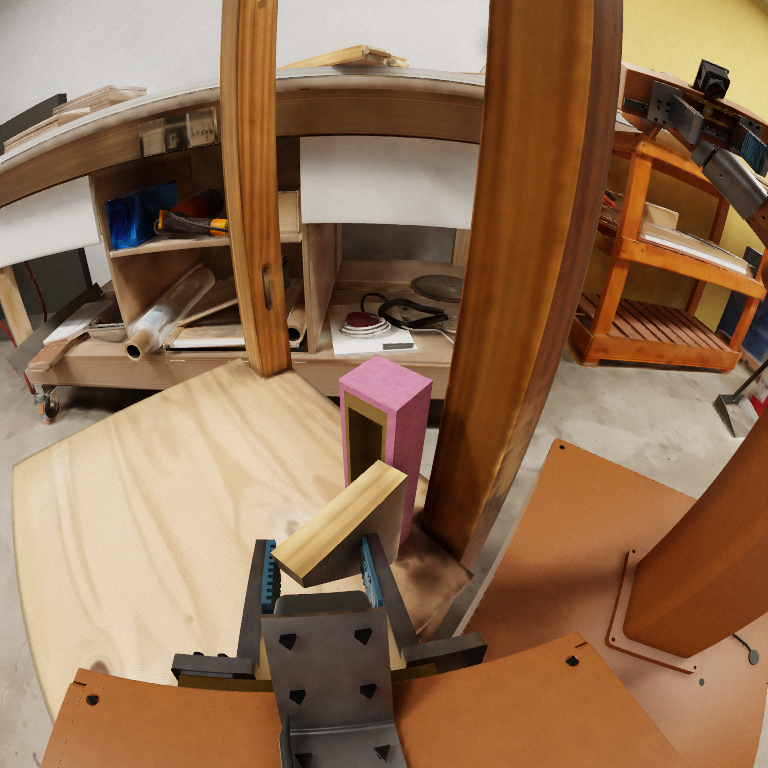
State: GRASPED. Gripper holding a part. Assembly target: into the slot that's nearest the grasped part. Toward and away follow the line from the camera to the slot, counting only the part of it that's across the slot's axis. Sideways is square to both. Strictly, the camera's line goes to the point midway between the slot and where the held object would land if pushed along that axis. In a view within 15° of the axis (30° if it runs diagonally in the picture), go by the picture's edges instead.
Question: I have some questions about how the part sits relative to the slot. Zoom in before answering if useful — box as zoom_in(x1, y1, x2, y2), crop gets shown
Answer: zoom_in(270, 320, 540, 590)
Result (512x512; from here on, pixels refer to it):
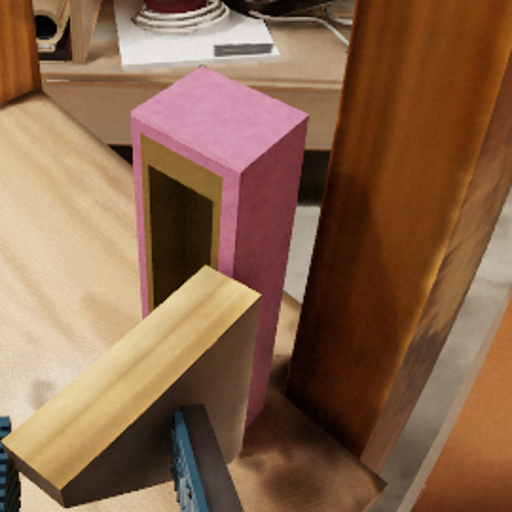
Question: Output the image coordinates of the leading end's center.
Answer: x=225, y=369
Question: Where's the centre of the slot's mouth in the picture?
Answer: x=179, y=284
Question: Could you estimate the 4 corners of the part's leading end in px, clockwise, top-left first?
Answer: x=205, y=265, x=261, y=294, x=241, y=450, x=198, y=424
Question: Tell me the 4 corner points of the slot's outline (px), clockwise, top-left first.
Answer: x=148, y=164, x=213, y=201, x=205, y=377, x=155, y=343
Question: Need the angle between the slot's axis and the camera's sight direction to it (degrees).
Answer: 60
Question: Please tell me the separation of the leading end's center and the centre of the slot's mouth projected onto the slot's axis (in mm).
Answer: 5.6
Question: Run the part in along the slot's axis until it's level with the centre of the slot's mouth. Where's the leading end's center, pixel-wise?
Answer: x=236, y=358
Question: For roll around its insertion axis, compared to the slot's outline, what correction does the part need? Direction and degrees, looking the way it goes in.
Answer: Clockwise 2°
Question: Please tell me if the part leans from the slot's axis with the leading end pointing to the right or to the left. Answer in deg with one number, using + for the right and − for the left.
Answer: 0
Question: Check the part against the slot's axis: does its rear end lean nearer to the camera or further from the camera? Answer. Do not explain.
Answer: Nearer
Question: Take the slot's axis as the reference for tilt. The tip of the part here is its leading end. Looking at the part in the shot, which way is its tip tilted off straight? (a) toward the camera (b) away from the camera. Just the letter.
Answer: b
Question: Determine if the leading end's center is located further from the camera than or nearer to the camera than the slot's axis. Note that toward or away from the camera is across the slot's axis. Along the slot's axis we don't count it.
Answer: Further
